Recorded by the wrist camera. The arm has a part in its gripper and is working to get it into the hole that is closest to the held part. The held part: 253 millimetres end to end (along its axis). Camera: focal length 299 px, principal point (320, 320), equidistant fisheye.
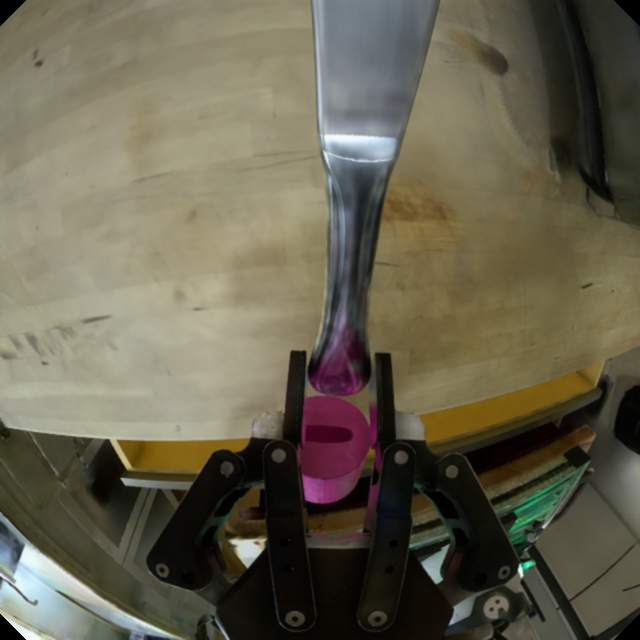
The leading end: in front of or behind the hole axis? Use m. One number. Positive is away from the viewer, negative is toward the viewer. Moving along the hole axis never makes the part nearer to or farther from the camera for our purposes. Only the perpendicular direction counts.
0.013
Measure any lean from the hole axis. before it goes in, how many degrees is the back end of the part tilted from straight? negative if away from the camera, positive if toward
+14°
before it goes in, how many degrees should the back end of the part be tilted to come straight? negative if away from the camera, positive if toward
-14°
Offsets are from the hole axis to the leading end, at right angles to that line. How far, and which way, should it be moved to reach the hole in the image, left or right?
6 mm left
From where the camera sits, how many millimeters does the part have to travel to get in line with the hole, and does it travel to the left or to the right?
6 mm, to the left
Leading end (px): (336, 392)
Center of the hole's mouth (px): (323, 434)
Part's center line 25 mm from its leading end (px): (339, 372)
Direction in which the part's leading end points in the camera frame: [0.01, 0.56, 0.83]
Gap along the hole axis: 0.021 m
